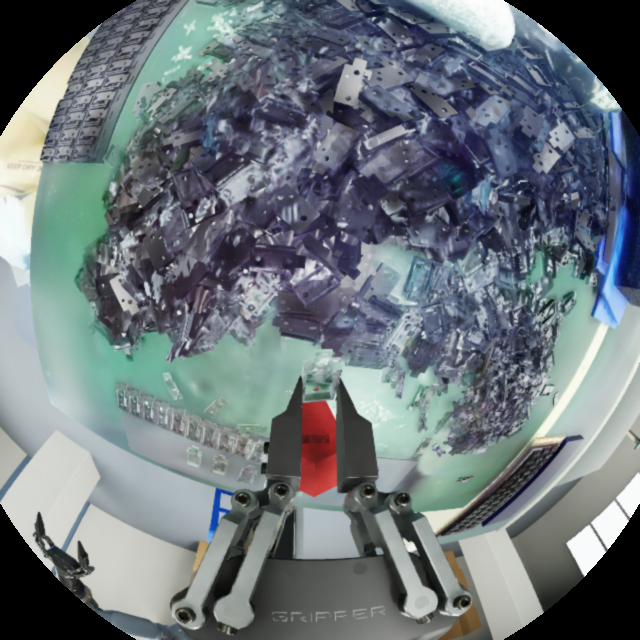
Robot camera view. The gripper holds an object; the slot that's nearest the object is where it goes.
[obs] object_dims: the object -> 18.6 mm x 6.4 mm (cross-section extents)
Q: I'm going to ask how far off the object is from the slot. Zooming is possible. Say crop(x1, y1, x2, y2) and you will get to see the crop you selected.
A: crop(240, 270, 420, 450)
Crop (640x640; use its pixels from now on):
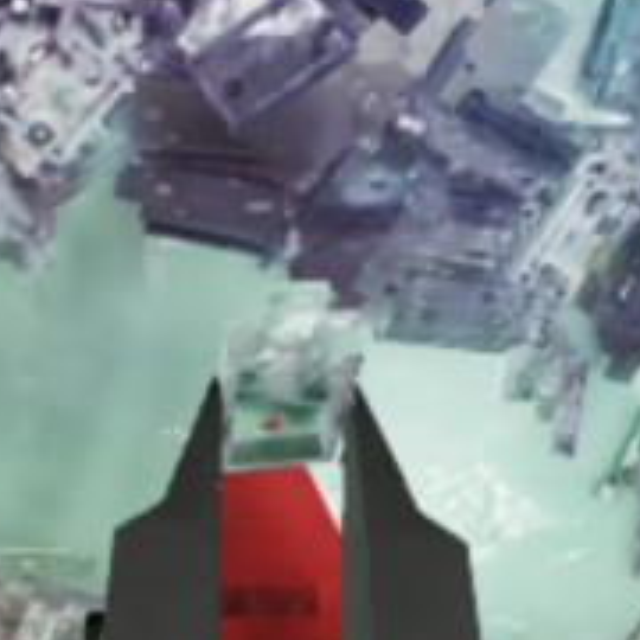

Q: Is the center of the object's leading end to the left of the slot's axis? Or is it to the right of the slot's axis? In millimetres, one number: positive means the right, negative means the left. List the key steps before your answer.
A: Leading end at (272, 450), slot at (263, 600)
Gap along the axis ≈ 32.6 mm
Pushed straight in, it lands at (269, 588)
Its miss has a component of 5.3 px to the right
Scale that way ≈ 5.57 px/mm
Offset = 5.3 / 5.57 = 1.0 mm
=> 1.0

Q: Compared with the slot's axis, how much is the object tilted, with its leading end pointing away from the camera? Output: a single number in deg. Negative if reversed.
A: 21

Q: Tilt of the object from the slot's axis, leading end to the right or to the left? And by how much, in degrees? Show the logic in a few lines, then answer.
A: Leading end at (272, 450)
30 mm back along its center line: (293, 337)
If it were straight, that would be at (277, 286)
The difference has a component of 17.2 px to the right
At about 7.17 px/mm, that's 17.2 / 7.17 = 2.4 mm
Its rear end leans asin(2.4 / 30) = 5° that way, so its leading end points to the left
=> left, 5°

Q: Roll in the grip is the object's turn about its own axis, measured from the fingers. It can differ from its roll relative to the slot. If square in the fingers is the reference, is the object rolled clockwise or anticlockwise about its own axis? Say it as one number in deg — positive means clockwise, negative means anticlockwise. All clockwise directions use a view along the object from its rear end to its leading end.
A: -10

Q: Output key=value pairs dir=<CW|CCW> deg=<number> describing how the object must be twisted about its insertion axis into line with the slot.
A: dir=CW deg=9

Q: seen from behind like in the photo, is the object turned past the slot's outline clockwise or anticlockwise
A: anticlockwise

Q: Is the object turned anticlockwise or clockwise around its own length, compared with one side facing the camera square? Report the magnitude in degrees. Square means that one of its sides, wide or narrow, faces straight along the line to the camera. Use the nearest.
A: anticlockwise, 18°

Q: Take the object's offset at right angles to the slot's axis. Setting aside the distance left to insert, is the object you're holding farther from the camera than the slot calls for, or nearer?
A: Farther
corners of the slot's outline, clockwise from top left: (207, 585), (318, 584), (321, 615), (206, 616)
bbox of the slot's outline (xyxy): [206, 584, 321, 616]
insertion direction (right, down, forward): [-0.03, 0.94, 0.35]
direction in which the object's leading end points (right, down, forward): [-0.11, 0.74, 0.67]
